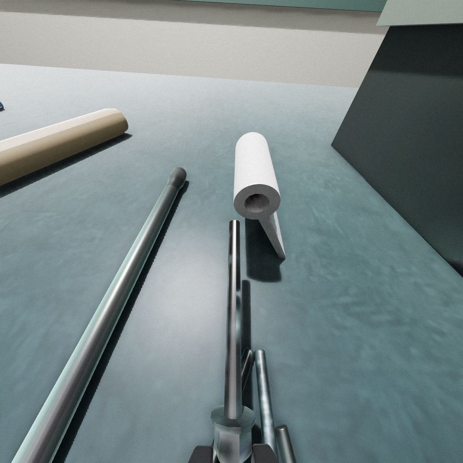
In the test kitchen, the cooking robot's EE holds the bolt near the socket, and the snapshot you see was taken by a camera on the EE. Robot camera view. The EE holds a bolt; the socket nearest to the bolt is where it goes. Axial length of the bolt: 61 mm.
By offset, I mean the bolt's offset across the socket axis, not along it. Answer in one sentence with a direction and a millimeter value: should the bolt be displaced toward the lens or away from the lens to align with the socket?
It should be displaced 5 mm toward the lens.

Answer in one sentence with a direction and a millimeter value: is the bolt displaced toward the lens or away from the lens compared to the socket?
It is displaced 5 mm away from the lens.

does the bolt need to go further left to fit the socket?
no

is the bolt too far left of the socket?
yes

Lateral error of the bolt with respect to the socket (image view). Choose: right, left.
Left

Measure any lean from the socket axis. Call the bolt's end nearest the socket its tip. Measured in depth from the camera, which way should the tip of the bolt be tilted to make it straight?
Away from the camera

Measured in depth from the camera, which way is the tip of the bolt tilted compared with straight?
Toward the camera

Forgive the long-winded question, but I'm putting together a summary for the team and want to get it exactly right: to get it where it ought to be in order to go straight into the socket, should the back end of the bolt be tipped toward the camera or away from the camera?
Toward
